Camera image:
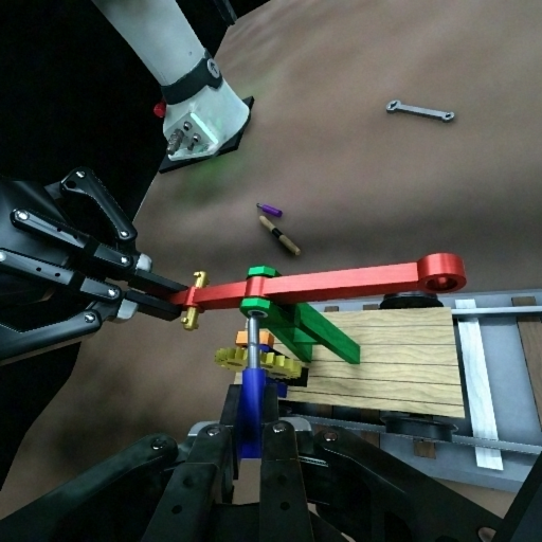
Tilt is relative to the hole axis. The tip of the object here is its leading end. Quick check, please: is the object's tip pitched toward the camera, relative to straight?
No
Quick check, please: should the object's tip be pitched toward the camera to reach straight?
Yes
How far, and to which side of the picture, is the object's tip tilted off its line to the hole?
10° to the left
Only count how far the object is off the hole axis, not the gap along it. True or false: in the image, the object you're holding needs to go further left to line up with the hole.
False
